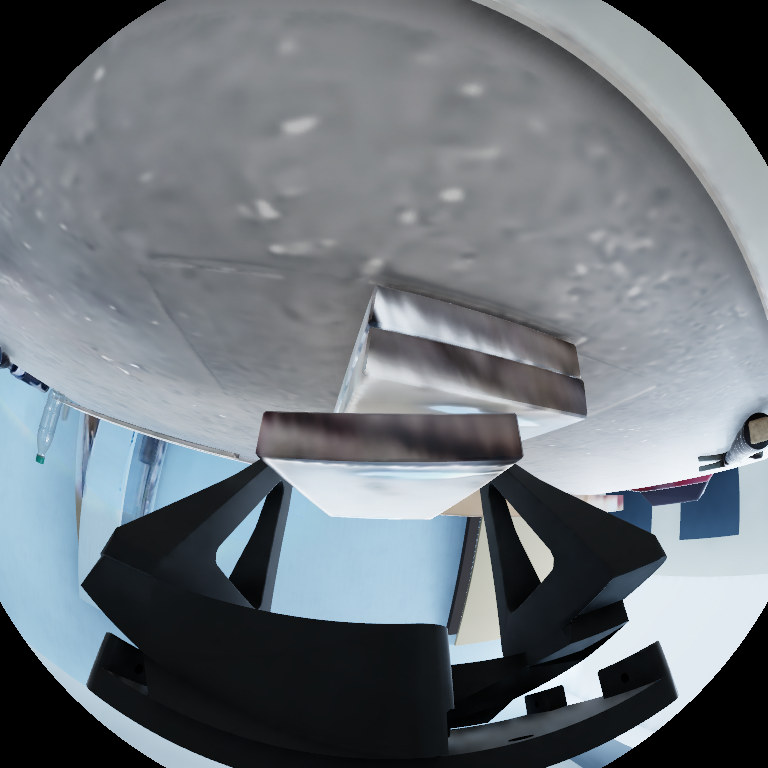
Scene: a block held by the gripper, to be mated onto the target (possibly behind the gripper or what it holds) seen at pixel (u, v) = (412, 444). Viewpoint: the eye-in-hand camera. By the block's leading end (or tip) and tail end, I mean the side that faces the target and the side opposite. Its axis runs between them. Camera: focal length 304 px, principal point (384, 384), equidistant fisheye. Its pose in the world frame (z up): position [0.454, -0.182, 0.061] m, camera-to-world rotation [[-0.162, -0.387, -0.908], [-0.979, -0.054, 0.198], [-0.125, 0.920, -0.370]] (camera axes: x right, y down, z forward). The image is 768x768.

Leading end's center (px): (383, 476)
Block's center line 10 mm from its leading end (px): (383, 495)
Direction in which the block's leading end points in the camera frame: [0.02, -0.86, 0.52]
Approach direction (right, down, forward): [0.13, -0.92, 0.37]
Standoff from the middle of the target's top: 17.2 mm
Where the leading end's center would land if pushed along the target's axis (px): (387, 444)
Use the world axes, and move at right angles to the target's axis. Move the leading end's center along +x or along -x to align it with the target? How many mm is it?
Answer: Can't tell exactly from this view: somewhere between 2.0 mm -x and 9.0 mm +x. A closer look or another angle would help.
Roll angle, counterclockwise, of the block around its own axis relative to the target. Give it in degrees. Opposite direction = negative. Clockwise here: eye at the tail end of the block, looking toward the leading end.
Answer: 12
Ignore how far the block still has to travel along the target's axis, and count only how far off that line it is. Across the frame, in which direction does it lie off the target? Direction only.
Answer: left
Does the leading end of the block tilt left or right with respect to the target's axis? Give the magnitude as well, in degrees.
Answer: Left, 6°
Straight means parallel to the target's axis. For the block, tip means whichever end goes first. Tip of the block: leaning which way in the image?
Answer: Left
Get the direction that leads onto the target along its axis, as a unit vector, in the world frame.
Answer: [0.00, 0.00, -1.00]
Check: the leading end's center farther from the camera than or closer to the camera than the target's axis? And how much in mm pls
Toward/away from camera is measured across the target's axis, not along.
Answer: Unclear from this view: somewhere between 4.0 mm farther and 16.0 mm farther. I'd look again from closer, or from another side.
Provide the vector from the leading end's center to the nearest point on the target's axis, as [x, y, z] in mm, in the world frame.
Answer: [6.3, -13.6, 0.0]
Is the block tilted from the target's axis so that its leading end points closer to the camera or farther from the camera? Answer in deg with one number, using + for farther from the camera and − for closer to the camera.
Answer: 9
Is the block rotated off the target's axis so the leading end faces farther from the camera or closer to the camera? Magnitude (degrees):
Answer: Farther, 9°
